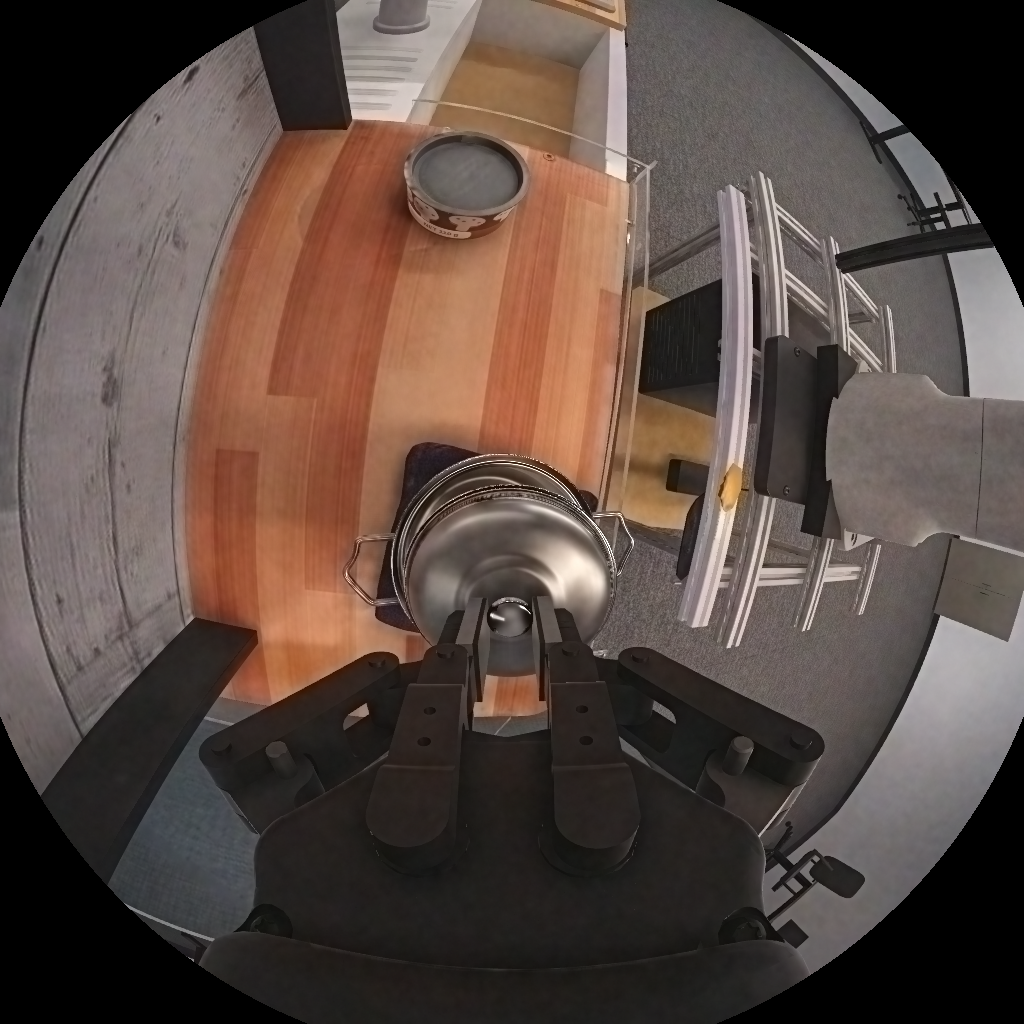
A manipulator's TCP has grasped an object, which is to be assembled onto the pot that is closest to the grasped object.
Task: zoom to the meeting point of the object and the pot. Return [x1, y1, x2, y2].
[210, 290, 640, 720]
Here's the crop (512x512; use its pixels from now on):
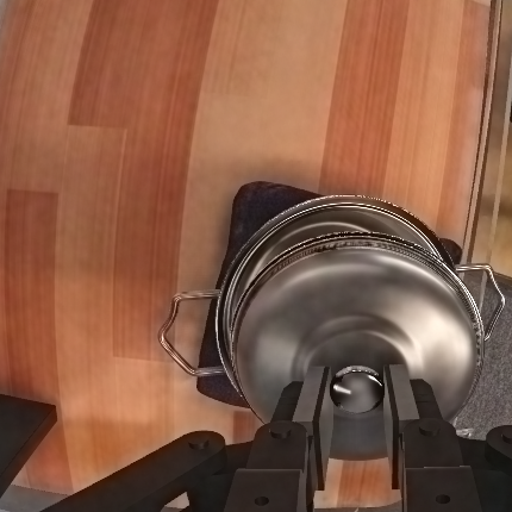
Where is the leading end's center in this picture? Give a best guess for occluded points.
(357, 359)
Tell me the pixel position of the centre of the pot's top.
(345, 324)
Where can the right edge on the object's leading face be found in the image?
(483, 359)
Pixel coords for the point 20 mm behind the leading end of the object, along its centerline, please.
(357, 388)
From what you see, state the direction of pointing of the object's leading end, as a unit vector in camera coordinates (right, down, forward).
[-0.01, -0.26, 0.96]
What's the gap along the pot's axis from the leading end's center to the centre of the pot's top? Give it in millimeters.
18.4 mm
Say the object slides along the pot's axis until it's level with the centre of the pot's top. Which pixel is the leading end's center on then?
(344, 341)
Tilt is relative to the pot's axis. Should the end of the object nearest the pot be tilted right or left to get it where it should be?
left
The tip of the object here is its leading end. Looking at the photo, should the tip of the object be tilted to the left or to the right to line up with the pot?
To the left.
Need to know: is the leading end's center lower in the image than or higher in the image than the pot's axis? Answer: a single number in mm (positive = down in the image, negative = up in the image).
7.1
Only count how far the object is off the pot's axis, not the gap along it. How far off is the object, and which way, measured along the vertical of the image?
7.1 mm toward the bottom
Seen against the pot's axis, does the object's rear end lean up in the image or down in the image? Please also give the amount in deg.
down, 5.1°
